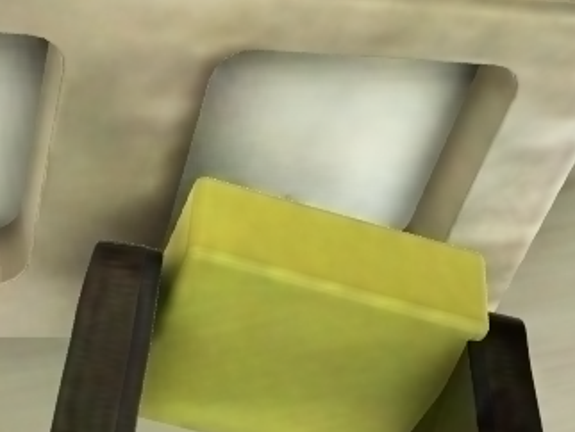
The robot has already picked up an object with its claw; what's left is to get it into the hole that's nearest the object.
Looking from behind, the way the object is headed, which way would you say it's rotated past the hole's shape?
Clockwise.
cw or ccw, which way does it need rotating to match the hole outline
ccw
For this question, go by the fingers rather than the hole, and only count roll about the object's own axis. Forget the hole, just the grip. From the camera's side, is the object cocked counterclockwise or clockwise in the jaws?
clockwise
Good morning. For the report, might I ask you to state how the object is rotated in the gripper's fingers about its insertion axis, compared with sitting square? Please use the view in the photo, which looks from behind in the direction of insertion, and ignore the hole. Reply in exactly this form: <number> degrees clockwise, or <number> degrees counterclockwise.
8 degrees clockwise
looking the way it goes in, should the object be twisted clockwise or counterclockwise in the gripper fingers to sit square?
counterclockwise
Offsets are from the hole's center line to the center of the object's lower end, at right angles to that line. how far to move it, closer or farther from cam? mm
closer, 2.6 mm
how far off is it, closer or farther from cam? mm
farther, 2.6 mm
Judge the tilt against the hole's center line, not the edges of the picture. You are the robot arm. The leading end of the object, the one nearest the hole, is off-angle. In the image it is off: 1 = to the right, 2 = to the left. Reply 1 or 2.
1
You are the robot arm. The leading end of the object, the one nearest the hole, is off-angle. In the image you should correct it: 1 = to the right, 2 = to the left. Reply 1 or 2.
2
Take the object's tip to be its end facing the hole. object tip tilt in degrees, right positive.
15
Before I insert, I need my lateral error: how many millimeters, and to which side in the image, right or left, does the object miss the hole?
7.8 mm, left
